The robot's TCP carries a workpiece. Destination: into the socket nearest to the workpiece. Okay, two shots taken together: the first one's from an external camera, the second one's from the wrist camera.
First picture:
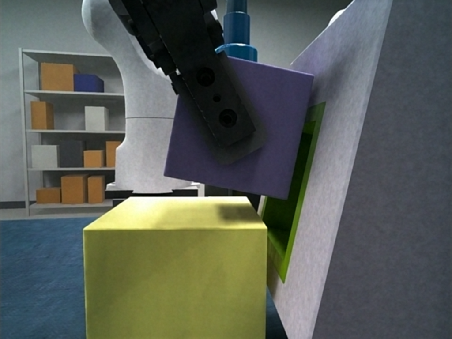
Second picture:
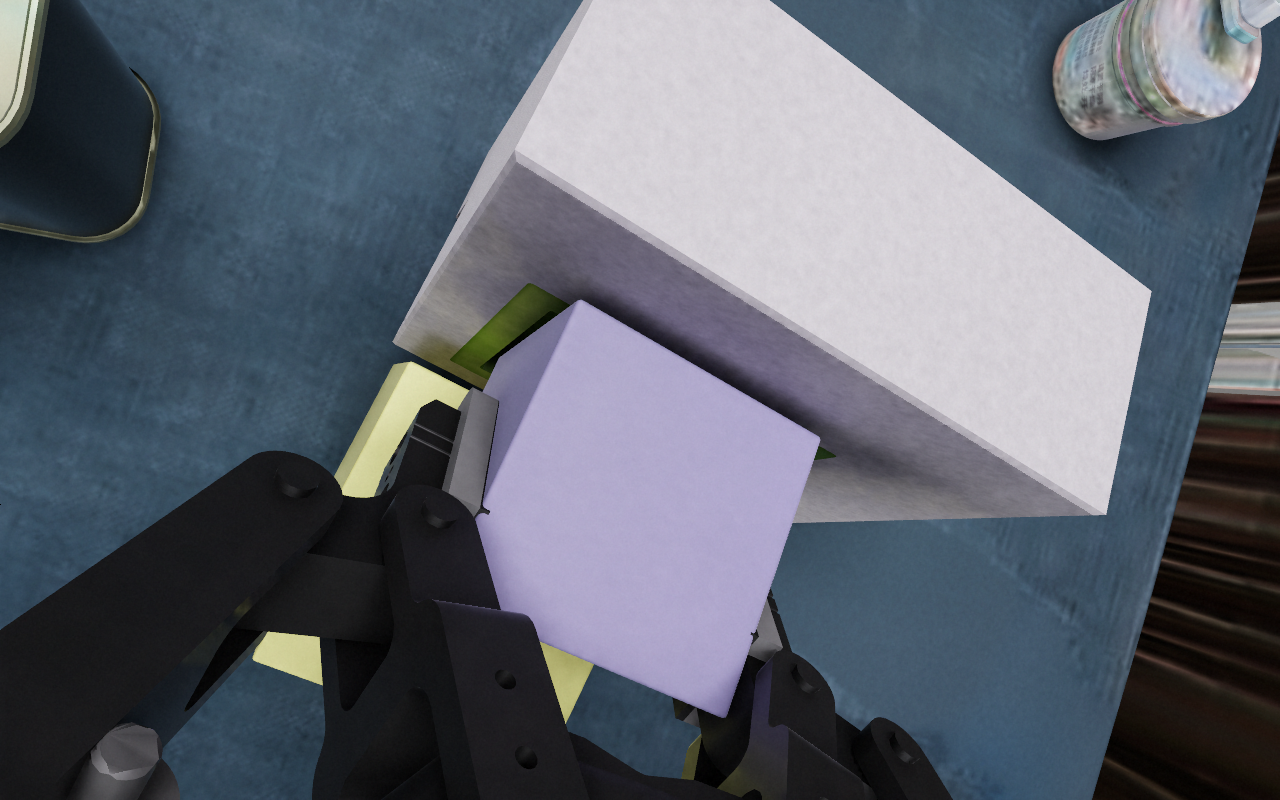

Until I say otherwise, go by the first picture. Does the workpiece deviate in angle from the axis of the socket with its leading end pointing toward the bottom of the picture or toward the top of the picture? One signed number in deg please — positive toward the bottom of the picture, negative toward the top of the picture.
-1

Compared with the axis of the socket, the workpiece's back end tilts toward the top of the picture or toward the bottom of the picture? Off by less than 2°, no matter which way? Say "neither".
neither

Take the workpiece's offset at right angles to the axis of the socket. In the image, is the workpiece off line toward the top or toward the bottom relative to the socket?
Toward the top

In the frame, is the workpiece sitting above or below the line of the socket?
Above

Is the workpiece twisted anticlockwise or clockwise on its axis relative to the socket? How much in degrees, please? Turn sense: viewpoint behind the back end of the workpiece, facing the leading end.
0°

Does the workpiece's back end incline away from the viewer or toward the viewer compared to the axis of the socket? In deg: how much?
0°

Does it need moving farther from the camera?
No.

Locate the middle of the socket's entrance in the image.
(283, 183)

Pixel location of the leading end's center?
(286, 139)

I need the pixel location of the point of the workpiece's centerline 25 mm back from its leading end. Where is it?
(234, 128)

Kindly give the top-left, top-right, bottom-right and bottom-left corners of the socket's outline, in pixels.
(282, 128), (316, 120), (283, 261), (261, 225)

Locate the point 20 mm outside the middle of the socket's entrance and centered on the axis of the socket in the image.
(241, 174)

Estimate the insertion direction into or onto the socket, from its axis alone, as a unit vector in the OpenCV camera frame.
[0.98, 0.20, 0.06]

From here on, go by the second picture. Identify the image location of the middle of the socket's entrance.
(621, 402)

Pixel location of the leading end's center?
(646, 393)

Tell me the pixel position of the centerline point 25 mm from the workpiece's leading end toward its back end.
(596, 511)

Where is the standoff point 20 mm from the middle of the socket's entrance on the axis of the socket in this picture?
(586, 486)

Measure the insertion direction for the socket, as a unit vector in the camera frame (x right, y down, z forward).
[0.36, -0.88, 0.31]

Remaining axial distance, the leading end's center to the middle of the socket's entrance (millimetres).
2.5 mm

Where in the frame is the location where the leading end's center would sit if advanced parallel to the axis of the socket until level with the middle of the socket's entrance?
(650, 381)

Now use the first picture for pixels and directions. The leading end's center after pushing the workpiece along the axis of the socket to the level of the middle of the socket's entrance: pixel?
(291, 140)
